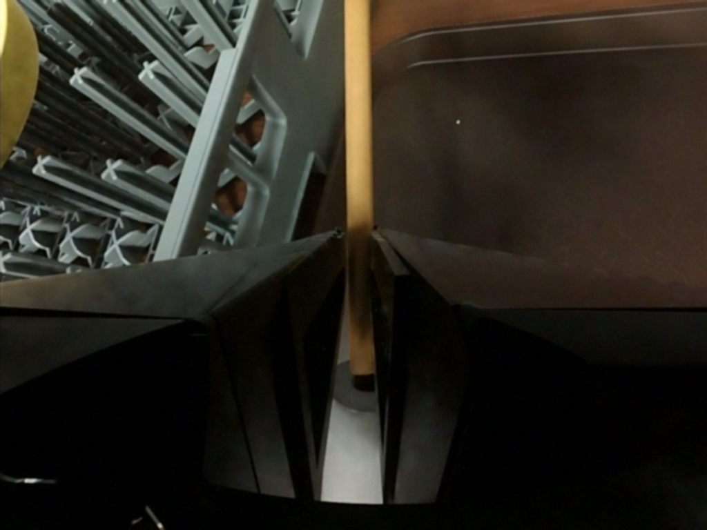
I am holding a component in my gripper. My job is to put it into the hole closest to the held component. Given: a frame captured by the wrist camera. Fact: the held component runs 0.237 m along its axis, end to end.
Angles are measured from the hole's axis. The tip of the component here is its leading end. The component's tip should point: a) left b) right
a

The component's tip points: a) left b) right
b

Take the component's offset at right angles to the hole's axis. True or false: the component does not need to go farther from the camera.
False

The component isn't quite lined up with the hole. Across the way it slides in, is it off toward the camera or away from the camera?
toward

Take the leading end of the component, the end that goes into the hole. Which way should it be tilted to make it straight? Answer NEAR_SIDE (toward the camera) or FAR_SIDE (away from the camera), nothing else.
FAR_SIDE

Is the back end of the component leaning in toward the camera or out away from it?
away

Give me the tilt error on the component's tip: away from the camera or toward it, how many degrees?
Toward the camera, 19°

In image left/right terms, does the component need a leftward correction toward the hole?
No
